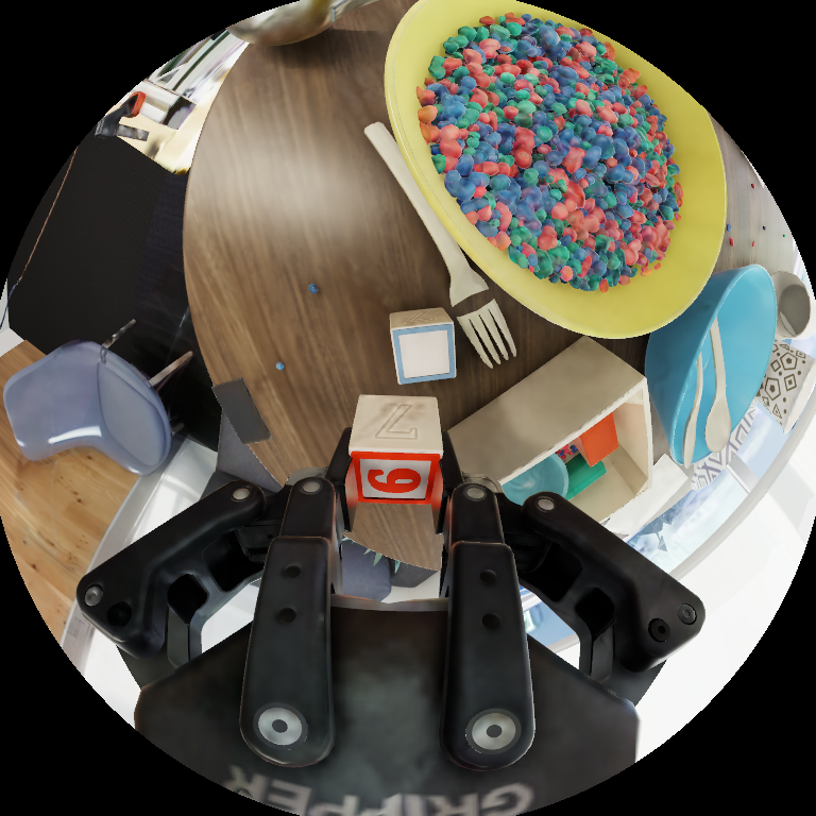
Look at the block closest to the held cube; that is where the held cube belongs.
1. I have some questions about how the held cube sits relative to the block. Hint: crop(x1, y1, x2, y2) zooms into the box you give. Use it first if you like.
crop(330, 280, 570, 520)
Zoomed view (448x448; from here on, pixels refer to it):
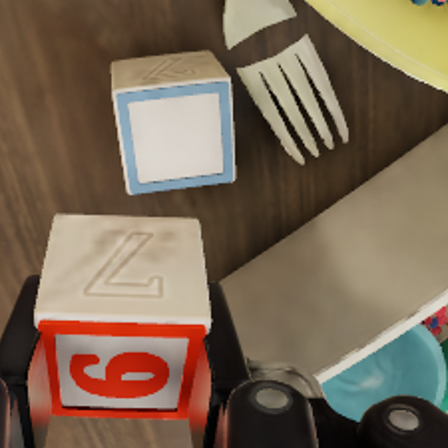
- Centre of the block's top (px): (178, 139)
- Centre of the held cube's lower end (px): (124, 268)
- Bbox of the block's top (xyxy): [115, 80, 234, 196]
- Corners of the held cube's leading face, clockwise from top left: (52, 211), (199, 216), (185, 316), (60, 312)
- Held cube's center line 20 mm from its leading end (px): (122, 336)
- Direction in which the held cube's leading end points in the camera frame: [-0.01, -0.62, 0.78]
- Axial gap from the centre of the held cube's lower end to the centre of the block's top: 29.6 mm
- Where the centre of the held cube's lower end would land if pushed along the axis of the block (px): (119, 203)
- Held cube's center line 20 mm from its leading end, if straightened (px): (129, 329)

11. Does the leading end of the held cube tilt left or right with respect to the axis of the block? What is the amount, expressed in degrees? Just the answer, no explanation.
5 degrees right

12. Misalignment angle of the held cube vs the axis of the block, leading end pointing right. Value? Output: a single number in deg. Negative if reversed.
5

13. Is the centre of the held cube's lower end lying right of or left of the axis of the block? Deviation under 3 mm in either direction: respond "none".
Left

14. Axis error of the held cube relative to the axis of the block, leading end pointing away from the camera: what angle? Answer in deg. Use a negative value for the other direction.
-5

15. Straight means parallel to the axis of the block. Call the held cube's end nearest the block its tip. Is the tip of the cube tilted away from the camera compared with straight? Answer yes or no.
no

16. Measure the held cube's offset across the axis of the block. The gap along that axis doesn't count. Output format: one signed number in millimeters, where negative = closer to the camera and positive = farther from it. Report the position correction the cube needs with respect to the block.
-15.4

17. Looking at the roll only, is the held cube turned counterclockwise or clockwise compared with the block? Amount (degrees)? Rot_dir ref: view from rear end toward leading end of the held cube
9 degrees clockwise

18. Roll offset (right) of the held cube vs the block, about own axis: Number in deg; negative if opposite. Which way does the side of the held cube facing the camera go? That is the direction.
9
